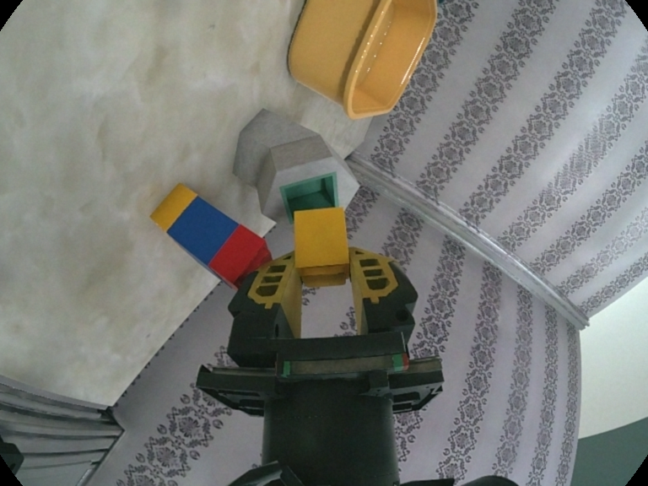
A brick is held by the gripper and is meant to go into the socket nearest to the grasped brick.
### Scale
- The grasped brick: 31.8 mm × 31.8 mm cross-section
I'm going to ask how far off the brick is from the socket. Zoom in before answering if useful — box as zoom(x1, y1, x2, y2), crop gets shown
zoom(250, 160, 410, 320)
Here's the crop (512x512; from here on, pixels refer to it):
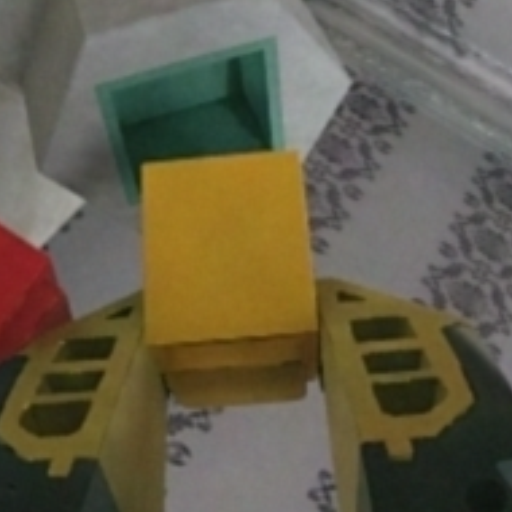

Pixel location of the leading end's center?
(227, 194)

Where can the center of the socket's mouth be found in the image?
(197, 125)

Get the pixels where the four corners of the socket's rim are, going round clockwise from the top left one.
(109, 91), (264, 48), (274, 156), (138, 195)

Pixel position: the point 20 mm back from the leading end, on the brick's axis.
(232, 280)

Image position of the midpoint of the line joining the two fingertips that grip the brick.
(237, 300)

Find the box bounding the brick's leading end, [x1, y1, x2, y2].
[141, 149, 301, 234]

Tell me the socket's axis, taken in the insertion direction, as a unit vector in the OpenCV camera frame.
[-0.29, -0.77, 0.57]

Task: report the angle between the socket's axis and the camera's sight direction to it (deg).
45.4

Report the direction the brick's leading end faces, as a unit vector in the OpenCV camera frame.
[-0.06, -0.91, 0.42]

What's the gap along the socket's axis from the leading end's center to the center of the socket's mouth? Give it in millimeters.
24.4 mm

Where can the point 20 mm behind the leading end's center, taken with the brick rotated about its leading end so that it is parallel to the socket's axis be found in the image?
(254, 266)

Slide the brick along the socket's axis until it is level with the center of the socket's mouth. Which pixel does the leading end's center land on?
(197, 120)

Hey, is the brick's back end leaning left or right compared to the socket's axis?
left

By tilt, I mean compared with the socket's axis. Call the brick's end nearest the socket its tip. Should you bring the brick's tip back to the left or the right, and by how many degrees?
The left, 15.5°

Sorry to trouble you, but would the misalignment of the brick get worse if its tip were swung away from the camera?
No

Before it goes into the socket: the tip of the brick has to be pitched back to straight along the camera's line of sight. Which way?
Away from the lens

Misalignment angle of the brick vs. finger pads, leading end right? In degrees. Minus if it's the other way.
-0.6

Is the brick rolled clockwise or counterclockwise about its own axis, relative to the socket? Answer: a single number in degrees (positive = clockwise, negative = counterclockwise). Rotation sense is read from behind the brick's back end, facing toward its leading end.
-1.0

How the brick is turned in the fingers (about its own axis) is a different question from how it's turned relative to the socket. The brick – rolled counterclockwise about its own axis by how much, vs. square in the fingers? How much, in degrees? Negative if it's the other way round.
+0.2

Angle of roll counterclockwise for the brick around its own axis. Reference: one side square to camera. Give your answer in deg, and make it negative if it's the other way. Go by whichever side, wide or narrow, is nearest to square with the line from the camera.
+3.3

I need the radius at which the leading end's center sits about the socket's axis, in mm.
1.8
